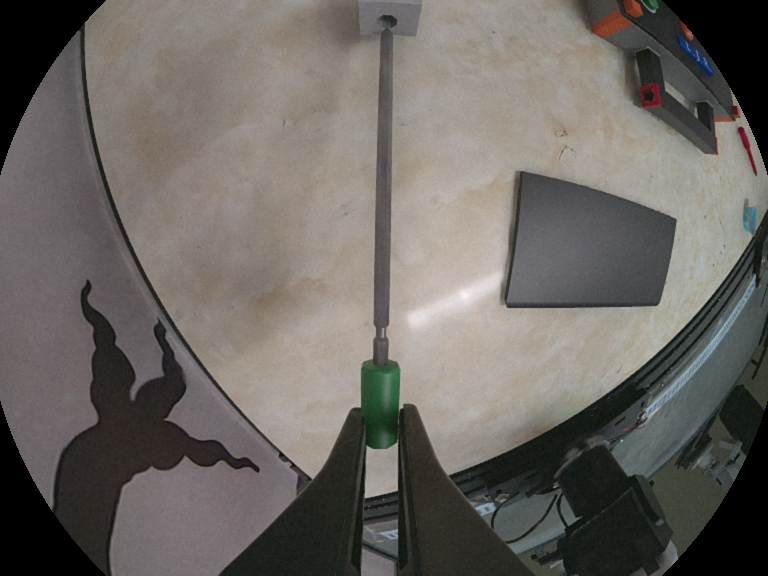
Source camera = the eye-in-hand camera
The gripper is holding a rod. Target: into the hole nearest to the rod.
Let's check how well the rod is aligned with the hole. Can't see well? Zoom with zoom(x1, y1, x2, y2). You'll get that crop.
zoom(320, 0, 420, 100)
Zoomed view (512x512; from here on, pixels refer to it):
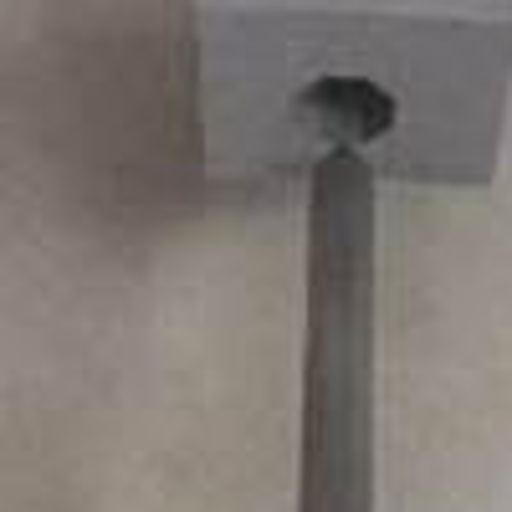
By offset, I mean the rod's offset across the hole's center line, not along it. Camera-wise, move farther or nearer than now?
Nearer
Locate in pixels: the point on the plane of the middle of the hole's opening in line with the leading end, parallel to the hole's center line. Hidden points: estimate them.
x=343, y=126
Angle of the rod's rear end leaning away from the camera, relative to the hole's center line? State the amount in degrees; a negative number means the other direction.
-1
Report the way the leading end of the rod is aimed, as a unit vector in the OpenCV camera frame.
[0.02, -1.00, -0.08]
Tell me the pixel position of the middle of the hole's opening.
x=342, y=112
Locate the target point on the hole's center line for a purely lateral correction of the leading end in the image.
x=341, y=136
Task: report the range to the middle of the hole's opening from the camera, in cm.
13.5 cm
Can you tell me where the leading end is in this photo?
x=342, y=151
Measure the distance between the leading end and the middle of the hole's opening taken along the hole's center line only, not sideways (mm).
3.6
